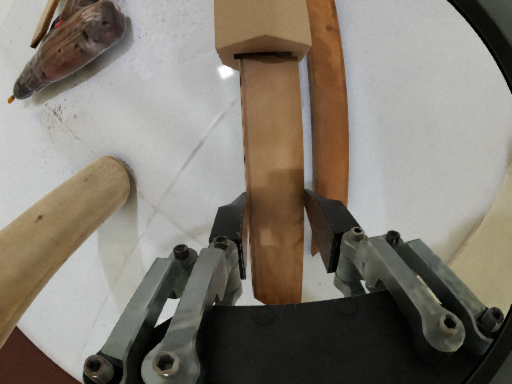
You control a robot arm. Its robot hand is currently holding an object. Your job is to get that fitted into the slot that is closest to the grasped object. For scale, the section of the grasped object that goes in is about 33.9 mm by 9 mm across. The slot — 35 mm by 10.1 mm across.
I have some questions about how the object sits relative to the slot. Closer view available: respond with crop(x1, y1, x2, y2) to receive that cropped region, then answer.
crop(150, 20, 400, 270)
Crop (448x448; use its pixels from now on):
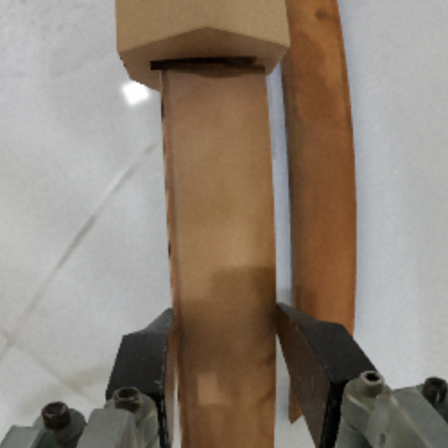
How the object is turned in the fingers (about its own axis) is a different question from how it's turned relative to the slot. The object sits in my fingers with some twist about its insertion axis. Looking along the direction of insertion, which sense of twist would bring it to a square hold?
Counterclockwise
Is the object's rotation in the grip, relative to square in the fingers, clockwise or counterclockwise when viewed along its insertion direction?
Clockwise
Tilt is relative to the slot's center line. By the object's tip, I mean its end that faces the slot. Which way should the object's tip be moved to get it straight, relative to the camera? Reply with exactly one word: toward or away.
toward
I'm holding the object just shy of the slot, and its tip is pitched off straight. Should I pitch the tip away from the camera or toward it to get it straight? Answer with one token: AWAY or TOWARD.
TOWARD
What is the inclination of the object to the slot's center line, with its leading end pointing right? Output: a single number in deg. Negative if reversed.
0
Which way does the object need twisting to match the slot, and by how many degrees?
Counterclockwise, 9°
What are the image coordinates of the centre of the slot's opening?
(203, 62)
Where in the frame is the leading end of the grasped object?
(211, 66)
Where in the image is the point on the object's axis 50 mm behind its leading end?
(221, 213)
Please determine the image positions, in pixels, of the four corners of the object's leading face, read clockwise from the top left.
(161, 60), (265, 64), (256, 73), (159, 71)
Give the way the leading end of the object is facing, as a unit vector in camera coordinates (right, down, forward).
[-0.05, -0.98, -0.21]
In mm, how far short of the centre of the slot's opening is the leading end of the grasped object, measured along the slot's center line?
1.7 mm
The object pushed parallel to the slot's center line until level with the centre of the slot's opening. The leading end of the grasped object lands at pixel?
(211, 61)
